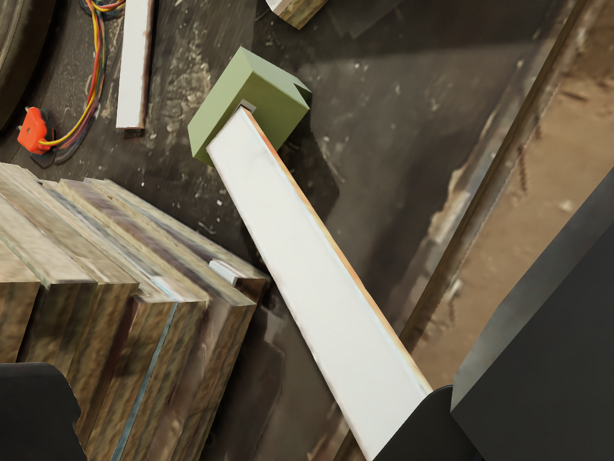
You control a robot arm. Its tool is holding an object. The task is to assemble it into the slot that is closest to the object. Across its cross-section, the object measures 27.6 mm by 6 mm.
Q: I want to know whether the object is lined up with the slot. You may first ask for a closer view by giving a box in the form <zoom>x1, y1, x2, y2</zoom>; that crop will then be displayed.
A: <zoom>110, 40, 390, 320</zoom>
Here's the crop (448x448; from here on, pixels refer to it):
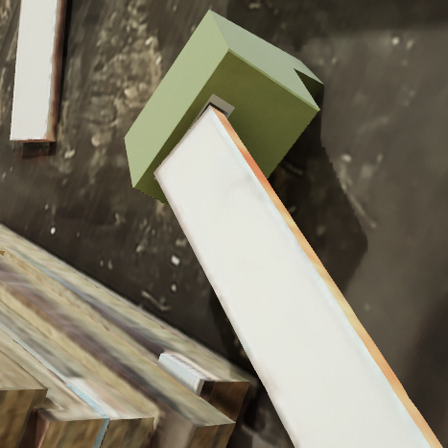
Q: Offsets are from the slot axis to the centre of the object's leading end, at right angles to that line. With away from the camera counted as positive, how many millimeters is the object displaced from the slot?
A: -5.5 mm
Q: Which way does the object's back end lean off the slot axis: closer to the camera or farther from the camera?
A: Farther
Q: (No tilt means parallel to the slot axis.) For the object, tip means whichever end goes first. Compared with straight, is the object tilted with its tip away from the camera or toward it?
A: It's tilted with its tip toward the camera.
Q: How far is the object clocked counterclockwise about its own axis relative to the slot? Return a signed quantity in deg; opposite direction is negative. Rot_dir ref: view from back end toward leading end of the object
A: -5
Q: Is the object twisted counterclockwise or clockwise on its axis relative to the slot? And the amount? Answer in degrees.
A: 5° clockwise
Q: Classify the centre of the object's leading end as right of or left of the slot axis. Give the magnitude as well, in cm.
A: 0.16 cm left
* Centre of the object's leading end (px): (188, 143)
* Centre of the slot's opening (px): (193, 143)
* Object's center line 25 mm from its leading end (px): (216, 191)
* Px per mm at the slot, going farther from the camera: 2.9
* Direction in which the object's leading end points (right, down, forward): [-0.42, -0.68, 0.61]
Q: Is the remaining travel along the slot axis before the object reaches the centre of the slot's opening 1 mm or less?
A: No
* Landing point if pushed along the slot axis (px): (183, 129)
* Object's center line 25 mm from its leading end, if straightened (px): (200, 182)
